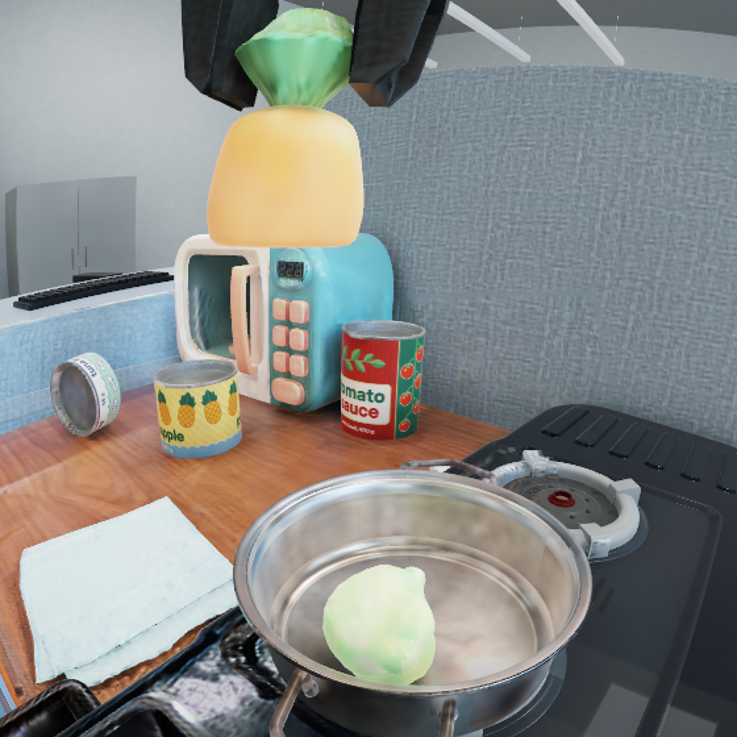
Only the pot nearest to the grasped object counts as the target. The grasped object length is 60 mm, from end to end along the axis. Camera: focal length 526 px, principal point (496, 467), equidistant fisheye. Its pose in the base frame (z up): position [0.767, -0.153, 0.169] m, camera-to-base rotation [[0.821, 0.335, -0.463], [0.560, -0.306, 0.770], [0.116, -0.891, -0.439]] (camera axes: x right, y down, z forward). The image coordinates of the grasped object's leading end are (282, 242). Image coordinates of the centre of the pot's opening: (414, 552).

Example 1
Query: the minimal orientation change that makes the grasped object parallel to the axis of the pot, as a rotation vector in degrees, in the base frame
[0, -1, 0]
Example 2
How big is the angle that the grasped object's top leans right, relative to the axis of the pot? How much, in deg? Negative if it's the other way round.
1
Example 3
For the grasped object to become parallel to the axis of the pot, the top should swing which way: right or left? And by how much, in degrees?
left, 1°
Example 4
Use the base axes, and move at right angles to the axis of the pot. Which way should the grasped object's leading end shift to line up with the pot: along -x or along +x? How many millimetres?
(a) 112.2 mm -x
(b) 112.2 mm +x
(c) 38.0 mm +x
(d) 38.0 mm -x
c
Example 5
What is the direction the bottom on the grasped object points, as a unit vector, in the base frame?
[-0.02, 0.00, -1.00]
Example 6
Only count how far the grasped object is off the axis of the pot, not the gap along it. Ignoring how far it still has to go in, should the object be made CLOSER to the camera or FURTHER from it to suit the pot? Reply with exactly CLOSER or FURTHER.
CLOSER
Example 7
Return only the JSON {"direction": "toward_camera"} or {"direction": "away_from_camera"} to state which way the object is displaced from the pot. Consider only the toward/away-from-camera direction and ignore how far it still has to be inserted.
{"direction": "away_from_camera"}
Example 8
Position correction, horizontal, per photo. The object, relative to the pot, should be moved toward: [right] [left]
Right
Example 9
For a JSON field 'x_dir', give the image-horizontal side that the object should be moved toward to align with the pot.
right
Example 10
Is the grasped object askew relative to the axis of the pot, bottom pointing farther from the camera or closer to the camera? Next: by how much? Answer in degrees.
farther, 1°
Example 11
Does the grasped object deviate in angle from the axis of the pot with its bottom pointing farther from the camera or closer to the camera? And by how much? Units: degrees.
farther, 1°
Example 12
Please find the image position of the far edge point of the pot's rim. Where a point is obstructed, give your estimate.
(398, 472)
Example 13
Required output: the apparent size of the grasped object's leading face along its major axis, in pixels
144 px
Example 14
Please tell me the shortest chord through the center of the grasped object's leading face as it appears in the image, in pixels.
10 px
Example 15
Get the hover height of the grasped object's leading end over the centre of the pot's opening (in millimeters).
79.4 mm
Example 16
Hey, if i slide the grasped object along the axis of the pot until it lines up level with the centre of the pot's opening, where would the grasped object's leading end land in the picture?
(290, 518)
